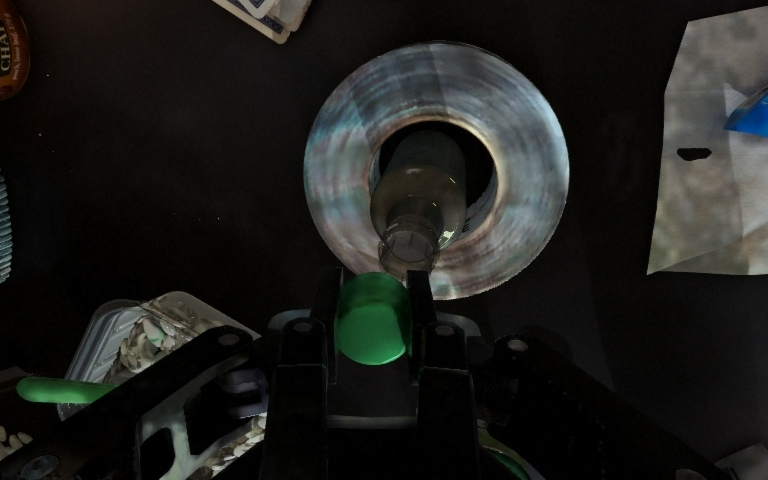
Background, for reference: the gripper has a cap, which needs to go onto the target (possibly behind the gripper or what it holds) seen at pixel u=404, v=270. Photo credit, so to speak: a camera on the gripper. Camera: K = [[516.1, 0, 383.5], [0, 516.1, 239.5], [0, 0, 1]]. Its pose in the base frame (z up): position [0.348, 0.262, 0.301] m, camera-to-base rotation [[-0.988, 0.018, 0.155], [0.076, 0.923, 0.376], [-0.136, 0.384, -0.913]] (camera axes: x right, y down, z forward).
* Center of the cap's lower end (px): [373, 303]
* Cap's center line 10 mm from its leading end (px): [373, 319]
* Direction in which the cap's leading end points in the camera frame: [-0.01, -0.42, 0.91]
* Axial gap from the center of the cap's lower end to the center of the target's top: 22 mm
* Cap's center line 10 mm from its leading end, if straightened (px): [369, 318]
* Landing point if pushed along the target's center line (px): [382, 275]
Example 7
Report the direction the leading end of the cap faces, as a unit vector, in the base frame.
[0.14, -0.05, -0.99]
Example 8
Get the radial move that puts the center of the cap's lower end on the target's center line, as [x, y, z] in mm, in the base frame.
[-8.6, -2.2, 0.0]
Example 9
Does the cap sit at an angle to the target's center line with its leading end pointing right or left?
Left
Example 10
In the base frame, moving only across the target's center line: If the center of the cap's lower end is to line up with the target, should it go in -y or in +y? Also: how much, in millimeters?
-y, 2 mm
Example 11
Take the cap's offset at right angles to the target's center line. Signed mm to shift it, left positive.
-8 mm
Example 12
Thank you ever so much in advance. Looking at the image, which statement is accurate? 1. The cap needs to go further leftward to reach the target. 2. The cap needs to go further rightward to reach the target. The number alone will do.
2
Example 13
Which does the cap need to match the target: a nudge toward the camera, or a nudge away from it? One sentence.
It needs a nudge toward the camera.
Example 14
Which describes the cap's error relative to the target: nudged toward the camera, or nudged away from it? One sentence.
It's nudged away from the camera.
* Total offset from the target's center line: 9 mm
